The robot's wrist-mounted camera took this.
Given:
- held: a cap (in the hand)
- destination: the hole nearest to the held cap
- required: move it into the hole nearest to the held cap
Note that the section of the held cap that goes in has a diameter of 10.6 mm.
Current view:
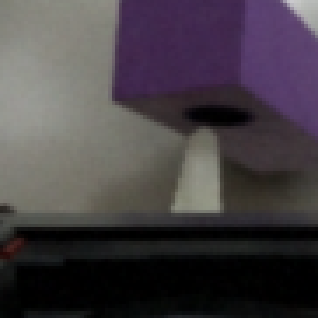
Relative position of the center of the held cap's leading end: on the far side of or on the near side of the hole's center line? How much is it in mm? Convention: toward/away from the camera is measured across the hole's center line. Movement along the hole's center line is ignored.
Can't tell exactly from this view: somewhere between 6.0 mm to the near side and 7.0 mm to the far side. A closer look or another angle would help.

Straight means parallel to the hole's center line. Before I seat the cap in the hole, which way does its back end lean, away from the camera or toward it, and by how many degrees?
Toward the camera, by 8.6 degrees.

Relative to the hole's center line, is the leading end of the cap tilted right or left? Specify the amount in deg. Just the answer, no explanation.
right, 0.8°
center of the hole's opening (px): (218, 116)
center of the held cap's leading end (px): (204, 130)
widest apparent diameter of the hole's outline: 62 px
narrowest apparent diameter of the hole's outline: 18 px
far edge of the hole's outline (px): (217, 125)
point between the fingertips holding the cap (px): (187, 299)
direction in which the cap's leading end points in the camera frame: [0.10, -0.98, 0.19]
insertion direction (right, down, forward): [0.08, -1.00, 0.04]
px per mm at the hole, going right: 4.1
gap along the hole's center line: 3.6 mm
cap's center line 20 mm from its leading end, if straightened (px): (198, 211)
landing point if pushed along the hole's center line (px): (205, 115)
